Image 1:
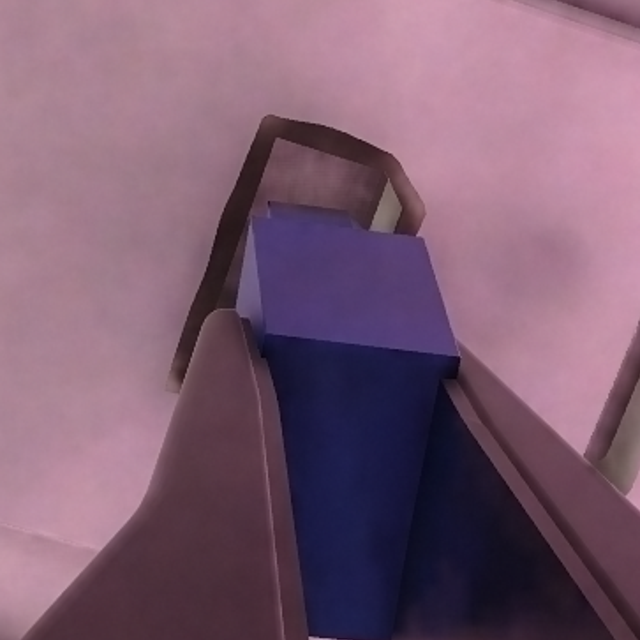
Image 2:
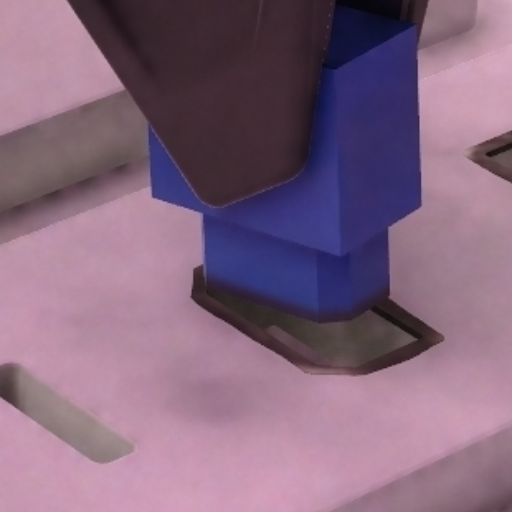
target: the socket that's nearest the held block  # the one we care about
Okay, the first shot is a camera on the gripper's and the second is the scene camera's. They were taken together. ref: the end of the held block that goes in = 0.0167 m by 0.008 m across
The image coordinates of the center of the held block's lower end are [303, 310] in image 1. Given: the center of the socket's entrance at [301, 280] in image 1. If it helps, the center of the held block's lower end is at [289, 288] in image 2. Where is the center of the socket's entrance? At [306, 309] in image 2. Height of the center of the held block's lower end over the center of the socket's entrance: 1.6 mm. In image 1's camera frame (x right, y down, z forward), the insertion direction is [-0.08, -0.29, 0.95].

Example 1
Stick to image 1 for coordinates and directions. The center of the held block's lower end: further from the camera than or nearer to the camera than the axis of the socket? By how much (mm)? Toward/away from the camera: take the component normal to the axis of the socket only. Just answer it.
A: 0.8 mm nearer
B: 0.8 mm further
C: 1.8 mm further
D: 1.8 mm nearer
C

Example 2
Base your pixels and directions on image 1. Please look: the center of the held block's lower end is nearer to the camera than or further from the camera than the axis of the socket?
further

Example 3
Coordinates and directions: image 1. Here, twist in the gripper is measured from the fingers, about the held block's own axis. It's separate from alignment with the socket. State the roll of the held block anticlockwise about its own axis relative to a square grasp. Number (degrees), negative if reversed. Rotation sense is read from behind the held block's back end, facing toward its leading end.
-1

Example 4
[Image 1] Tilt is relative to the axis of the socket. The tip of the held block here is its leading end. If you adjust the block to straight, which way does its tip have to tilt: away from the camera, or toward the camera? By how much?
Away from the camera, 6 degrees

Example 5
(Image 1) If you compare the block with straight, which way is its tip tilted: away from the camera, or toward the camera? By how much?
Toward the camera, 6 degrees

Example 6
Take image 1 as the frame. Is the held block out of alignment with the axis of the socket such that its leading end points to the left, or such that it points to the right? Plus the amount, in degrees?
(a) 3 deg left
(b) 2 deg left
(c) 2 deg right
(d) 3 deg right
d

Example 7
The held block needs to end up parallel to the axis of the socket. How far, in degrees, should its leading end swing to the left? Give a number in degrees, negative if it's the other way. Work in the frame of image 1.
3

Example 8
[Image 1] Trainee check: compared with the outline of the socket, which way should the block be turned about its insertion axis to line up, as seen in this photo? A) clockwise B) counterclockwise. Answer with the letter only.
A
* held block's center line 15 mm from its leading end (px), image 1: [319, 408]
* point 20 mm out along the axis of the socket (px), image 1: [332, 378]
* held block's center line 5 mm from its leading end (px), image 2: [287, 238]
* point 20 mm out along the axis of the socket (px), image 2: [319, 114]
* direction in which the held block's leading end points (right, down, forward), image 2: [0.02, 0.89, 0.46]
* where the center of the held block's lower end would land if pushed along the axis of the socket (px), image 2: [288, 303]
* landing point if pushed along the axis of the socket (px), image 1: [301, 303]
